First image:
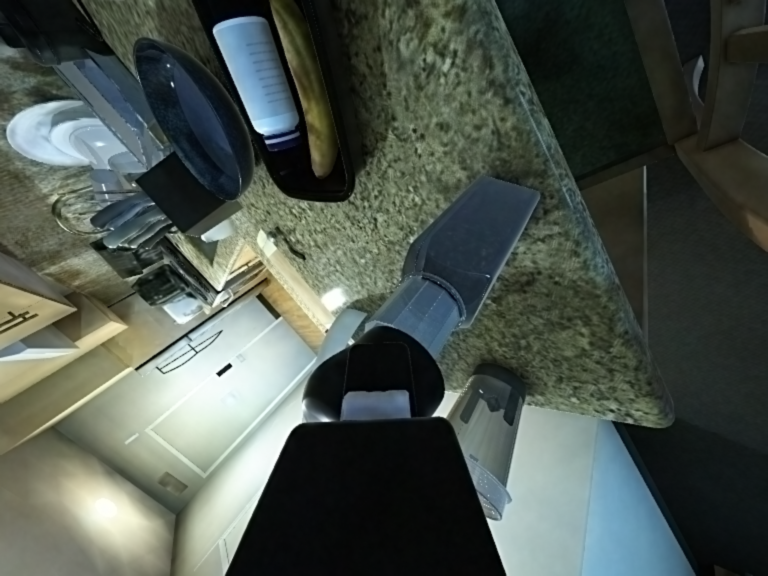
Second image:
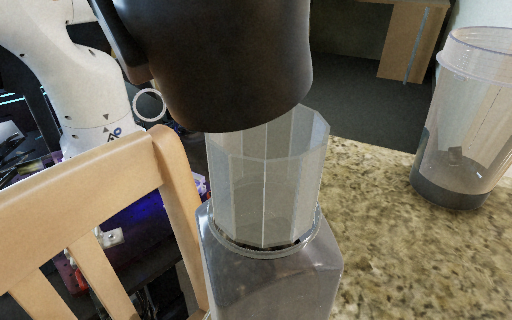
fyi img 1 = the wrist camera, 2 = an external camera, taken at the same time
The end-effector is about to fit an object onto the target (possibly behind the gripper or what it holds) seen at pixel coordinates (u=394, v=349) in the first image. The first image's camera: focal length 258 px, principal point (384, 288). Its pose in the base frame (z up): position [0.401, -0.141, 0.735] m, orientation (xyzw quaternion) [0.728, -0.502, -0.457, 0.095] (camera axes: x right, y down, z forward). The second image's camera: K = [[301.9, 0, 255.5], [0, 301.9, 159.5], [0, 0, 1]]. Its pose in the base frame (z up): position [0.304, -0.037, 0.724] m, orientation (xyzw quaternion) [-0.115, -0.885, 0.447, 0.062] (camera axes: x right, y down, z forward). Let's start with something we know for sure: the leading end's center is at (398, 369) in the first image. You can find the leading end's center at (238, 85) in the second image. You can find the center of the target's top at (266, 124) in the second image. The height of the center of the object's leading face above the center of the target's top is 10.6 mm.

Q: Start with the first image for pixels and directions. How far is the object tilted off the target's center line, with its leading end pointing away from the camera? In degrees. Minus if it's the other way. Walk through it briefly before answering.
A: If it were straight, the object would be seen about 67° from end-on
It's seen about 54° from end-on
Its back end leans 67 - 54 = 13° towards the camera, so its leading end points away from the camera
Answer: 13

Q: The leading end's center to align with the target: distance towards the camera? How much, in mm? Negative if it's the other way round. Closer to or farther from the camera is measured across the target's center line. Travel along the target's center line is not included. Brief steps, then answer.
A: The first image: leading end at (398, 369), target at (394, 349)
The second image: leading end at (238, 85), target at (266, 124)
Let g be the gap along the axis, d the offset away from the first image's camera, and s the offset to the right in the first image
s ≈ 7.2 mm
In the first image it looks 5.9 mm out along the axis: 0.9 g + 0.43 d - 0.01 s = 5.9
In the second image it looks -9.2 mm across the axis (right is positive): 0.99 d - 0.15 s = -9.2
Solving: g = 10.6 mm, d = -8.2 mm
Answer: -8.2
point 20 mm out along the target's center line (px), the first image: (372, 380)
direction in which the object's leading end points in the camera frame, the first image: [0.60, -0.39, 0.70]
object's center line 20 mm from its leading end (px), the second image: (221, 21)
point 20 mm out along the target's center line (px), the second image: (268, 62)
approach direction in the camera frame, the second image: [-0.01, 0.80, 0.59]
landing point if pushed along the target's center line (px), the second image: (239, 115)
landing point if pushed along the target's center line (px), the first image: (410, 352)
